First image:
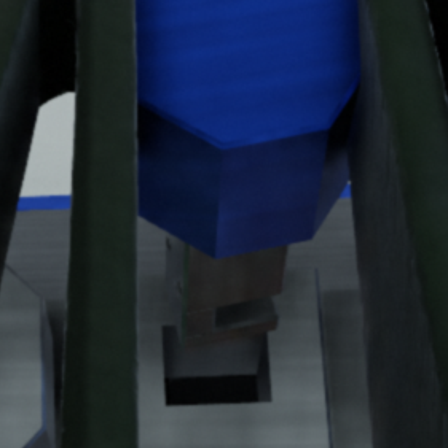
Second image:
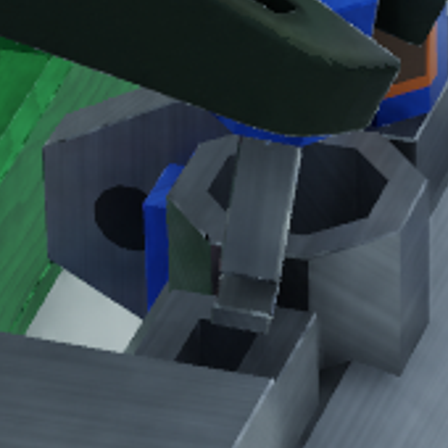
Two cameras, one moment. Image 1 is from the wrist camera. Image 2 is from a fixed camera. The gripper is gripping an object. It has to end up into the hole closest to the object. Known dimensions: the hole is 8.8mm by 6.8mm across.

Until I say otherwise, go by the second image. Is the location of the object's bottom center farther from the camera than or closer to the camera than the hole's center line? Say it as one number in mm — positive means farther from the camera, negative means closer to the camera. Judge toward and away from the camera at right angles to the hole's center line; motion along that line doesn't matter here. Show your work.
The second image: bottom at (244, 307), hole at (216, 346)
The first image: bottom at (221, 306), hole at (216, 363)
Let g be the gap along the axis, d the offset away from the second image's camera, and s the offset to the right in the second image
s ≈ 2.9 mm
In the second image it looks 3.9 mm out along the axis: 0.83 g + 0.56 d = 3.9
In the first image it looks 0.0 mm across the axis (right is positive): -0.88 d - 0.48 s = 0.0
Solving: g = 5.8 mm, d = -1.6 mm
Final answer: -1.6
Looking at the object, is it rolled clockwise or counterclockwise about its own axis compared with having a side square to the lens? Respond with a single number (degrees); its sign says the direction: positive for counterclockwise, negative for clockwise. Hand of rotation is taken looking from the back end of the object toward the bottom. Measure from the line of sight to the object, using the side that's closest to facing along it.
-3
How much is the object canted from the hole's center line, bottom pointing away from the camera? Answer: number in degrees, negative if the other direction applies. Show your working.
If it were straight, the object would be seen about 56° from end-on
It's seen about 53° from end-on
Its back end leans 56 - 53 = 3° closer to the camera, so its bottom points farther from the camera
Final answer: +3
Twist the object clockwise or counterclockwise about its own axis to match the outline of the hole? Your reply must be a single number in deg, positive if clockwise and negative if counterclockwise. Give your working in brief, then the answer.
Across its bottom, its midline runs from (215, 301) to (273, 312)
Matched to the hole, that would run from (216, 298) to (271, 315)
So it's rolled about 10° counterclockwise
Final answer: +10
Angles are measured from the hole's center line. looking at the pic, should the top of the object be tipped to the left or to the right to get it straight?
left
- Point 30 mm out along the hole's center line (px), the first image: (226, 262)
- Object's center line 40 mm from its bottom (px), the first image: (241, 44)
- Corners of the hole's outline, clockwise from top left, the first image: (161, 325), (266, 320), (272, 402), (165, 406)
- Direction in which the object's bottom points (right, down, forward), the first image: [0.03, 0.56, 0.83]
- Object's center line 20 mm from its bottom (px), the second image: (269, 149)
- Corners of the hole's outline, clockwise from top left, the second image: (199, 318), (261, 328), (234, 375), (171, 364)
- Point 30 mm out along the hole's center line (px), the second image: (209, 96)
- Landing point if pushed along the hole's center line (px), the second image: (245, 354)
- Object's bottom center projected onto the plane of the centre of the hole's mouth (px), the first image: (219, 324)
